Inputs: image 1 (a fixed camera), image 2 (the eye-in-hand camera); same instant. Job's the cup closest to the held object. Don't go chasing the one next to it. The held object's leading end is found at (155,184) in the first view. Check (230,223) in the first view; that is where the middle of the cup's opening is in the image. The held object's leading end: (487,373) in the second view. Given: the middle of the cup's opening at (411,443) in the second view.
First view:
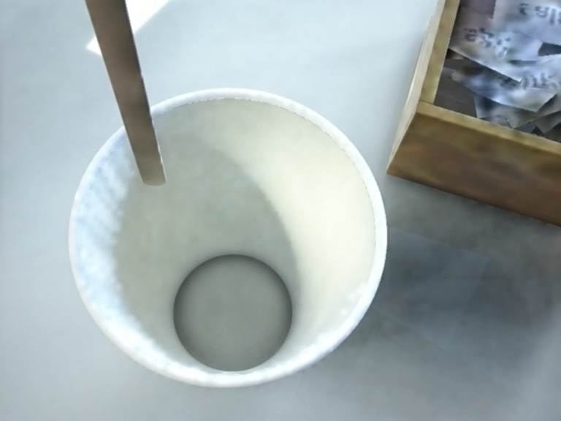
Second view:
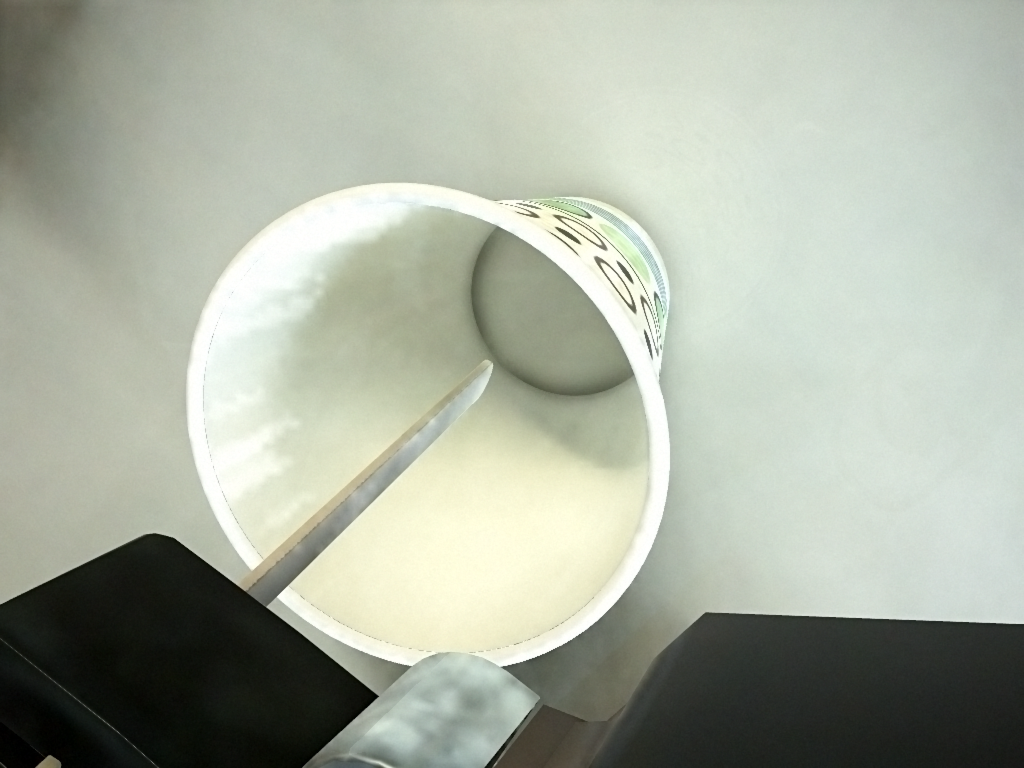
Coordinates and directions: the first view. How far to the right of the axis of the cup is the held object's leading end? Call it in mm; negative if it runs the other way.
-18.1
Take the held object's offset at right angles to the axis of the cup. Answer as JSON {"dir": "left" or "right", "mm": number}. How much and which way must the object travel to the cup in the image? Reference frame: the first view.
{"dir": "right", "mm": 18.1}
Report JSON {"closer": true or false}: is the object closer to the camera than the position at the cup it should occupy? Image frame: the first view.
{"closer": false}
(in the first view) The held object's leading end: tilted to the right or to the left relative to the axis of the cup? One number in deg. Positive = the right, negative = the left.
0
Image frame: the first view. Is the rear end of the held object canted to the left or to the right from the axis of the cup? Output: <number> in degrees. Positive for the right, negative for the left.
0
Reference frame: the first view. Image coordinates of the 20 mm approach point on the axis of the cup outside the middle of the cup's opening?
(229,195)
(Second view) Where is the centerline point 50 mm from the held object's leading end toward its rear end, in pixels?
(358,495)
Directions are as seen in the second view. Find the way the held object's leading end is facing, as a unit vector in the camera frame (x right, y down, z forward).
[0.29, -0.30, 0.91]
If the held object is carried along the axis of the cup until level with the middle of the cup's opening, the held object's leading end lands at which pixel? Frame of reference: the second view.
(498,363)
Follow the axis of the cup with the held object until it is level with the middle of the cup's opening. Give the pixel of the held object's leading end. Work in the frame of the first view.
(157,192)
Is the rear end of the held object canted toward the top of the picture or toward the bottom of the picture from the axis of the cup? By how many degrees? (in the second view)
0 degrees
